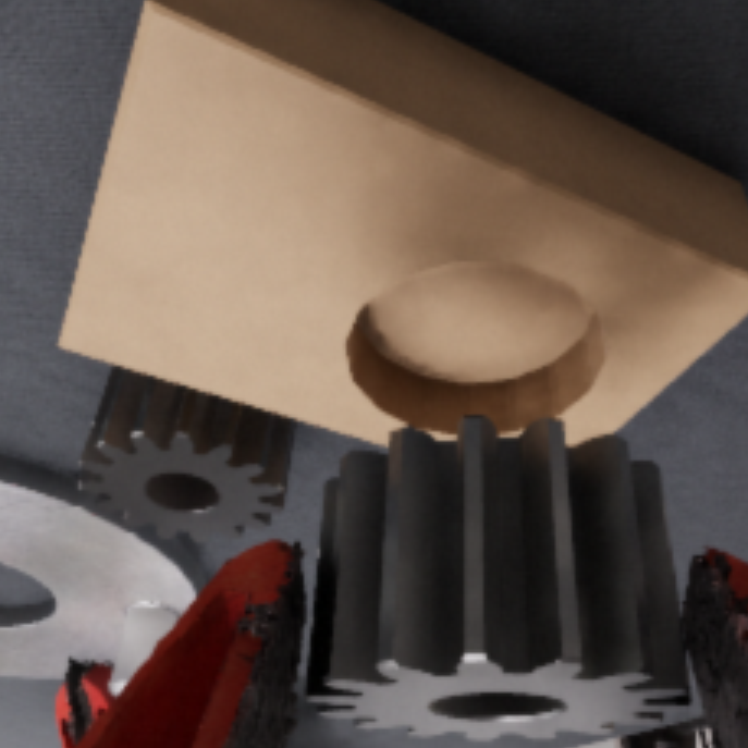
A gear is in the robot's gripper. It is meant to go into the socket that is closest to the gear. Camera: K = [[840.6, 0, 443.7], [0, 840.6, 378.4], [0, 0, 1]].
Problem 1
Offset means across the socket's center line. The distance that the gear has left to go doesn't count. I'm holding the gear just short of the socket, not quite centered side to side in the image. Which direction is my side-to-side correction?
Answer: Leftward.
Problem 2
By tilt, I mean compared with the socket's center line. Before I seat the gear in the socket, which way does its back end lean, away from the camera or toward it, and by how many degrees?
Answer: Away from the camera, by 8 degrees.
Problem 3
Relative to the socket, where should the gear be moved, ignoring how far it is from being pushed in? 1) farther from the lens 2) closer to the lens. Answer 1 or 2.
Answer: 1
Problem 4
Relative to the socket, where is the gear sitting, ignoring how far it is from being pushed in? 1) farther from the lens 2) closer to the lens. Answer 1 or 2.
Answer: 2
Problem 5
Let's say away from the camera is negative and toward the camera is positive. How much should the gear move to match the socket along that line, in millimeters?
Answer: -15 mm
